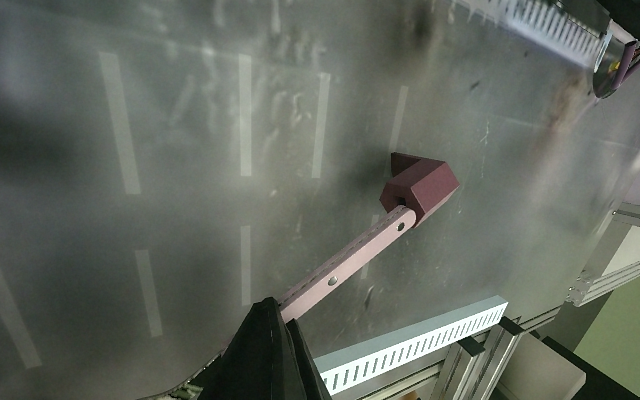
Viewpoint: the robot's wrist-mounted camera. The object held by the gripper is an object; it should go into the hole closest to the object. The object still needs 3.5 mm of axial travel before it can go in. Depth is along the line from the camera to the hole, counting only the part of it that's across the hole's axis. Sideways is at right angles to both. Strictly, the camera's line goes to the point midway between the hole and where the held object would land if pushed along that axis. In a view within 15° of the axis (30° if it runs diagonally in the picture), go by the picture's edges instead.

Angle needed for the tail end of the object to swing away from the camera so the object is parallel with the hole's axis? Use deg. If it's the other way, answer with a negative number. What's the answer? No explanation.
-15.3
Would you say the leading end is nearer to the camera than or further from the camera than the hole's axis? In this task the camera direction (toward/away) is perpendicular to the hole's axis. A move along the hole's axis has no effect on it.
nearer
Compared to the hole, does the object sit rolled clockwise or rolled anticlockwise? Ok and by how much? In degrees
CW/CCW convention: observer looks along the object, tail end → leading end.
clockwise, 1.7 degrees
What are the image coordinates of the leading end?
(410, 211)
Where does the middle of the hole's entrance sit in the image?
(399, 205)
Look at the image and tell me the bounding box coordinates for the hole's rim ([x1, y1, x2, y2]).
[392, 195, 407, 216]
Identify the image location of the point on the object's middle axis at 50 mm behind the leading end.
(339, 268)
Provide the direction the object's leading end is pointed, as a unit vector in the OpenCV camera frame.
[0.80, -0.57, 0.17]
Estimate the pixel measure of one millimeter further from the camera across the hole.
1.1
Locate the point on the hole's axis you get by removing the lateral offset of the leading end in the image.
(396, 208)
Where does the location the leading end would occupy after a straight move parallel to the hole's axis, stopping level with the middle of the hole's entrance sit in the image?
(414, 208)
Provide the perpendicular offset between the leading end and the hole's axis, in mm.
9.7 mm
